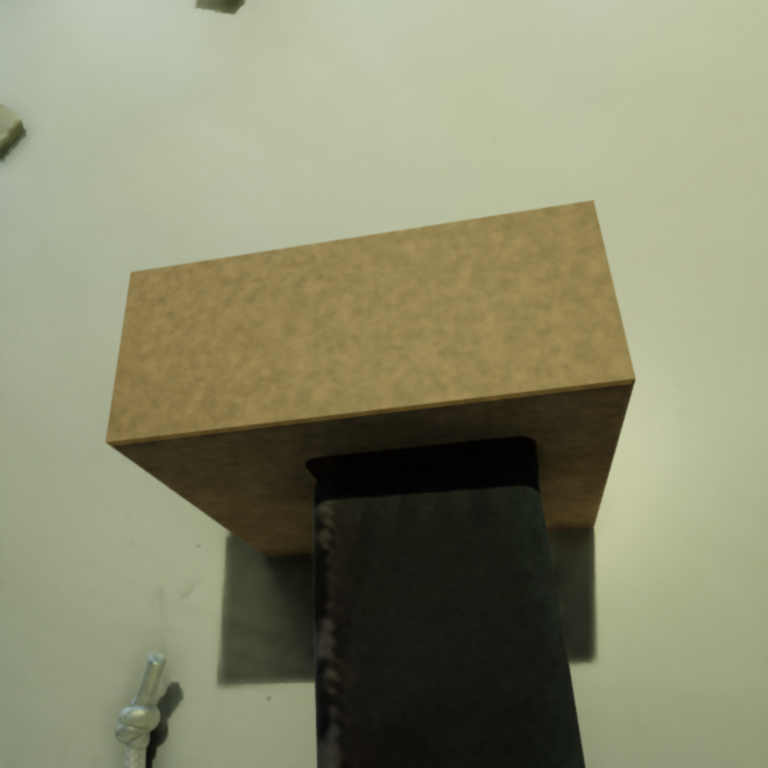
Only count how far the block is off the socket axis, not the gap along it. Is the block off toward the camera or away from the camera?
away from the camera
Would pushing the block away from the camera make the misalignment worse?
Yes
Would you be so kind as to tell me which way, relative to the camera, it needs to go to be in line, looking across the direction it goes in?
Toward the camera
